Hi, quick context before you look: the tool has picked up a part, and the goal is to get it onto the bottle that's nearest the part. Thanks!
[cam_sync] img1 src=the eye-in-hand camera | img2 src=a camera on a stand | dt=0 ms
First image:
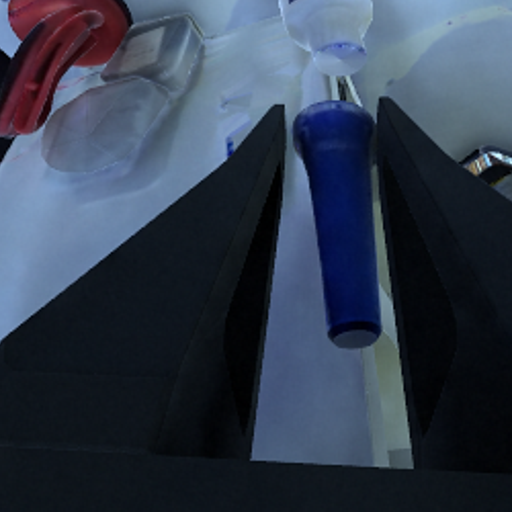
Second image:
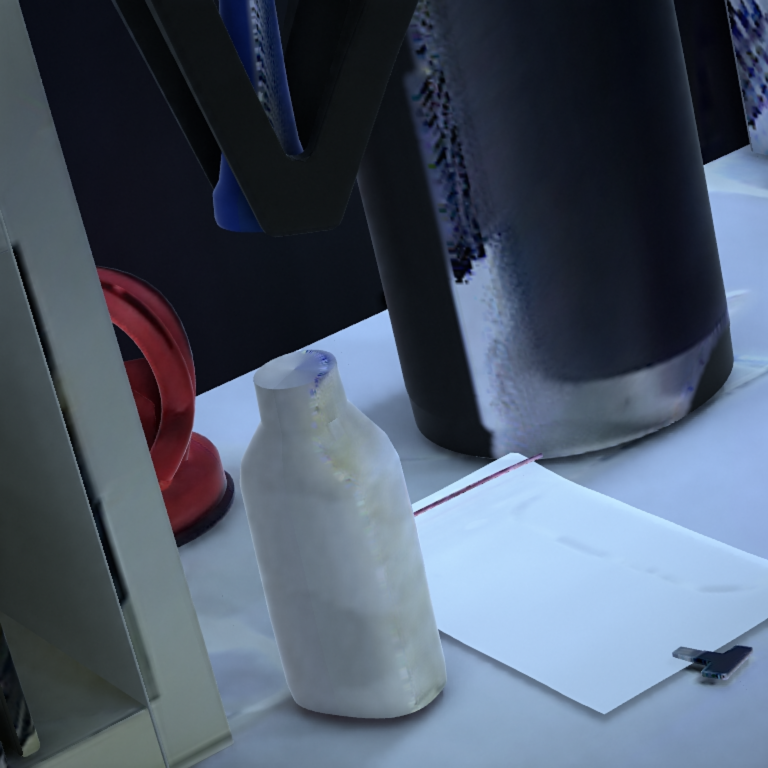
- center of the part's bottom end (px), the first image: (333, 127)
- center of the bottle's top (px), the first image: (340, 59)
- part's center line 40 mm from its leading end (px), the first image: (351, 286)
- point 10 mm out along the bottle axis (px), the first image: (343, 81)
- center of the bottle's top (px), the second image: (294, 368)
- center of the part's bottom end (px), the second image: (271, 214)
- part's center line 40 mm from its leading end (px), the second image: (240, 12)
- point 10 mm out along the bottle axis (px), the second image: (282, 322)
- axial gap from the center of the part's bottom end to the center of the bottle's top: 30 mm
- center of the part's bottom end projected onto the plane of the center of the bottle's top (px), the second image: (307, 354)
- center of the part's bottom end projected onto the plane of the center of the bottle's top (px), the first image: (325, 51)
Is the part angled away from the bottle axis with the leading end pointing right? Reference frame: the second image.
no
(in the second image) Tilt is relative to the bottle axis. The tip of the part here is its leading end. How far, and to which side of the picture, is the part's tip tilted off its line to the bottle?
6° to the left
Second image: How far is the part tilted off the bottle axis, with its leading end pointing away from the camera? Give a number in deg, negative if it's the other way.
-1
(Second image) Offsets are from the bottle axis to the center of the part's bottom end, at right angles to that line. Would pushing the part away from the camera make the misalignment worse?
Yes
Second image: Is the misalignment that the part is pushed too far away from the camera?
Yes
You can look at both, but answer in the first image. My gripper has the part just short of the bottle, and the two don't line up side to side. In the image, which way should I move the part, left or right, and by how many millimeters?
Right, 5 mm
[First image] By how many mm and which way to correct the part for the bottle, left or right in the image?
5 mm right
